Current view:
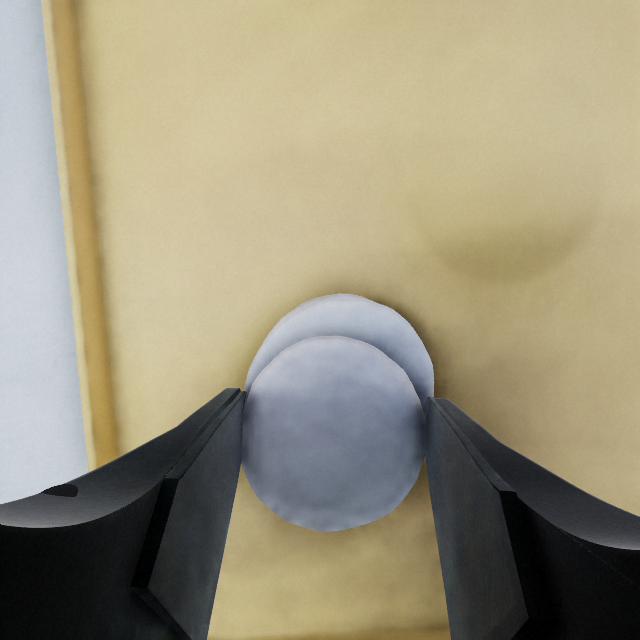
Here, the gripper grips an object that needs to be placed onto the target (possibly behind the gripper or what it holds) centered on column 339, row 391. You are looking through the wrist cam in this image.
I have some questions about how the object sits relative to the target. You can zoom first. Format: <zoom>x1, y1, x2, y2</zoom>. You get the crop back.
<zoom>140, 150, 530, 540</zoom>
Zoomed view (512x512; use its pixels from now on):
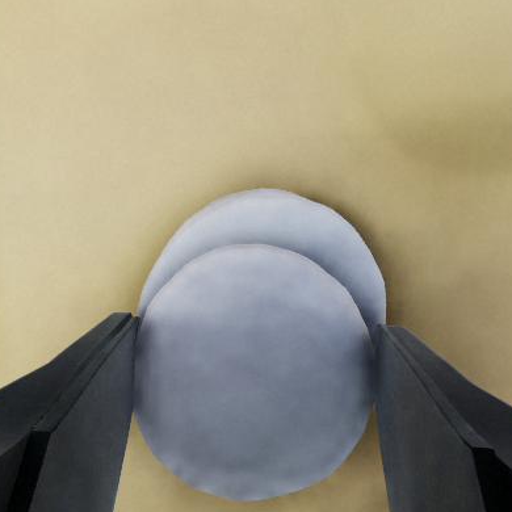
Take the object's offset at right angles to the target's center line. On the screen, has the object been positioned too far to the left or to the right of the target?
It has been positioned too far to the left.
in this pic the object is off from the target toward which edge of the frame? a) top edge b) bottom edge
b
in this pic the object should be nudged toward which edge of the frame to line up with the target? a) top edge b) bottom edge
a
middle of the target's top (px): (261, 316)
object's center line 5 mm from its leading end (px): (252, 373)
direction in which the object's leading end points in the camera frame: [-0.01, -0.03, 1.00]
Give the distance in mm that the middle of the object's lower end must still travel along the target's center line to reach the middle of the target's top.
Hard to tell when looking along the axis: roughly 0 to 14 mm. A side view would settle it.
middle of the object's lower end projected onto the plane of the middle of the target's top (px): (251, 366)
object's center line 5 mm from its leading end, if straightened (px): (251, 374)
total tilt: 2.1 degrees
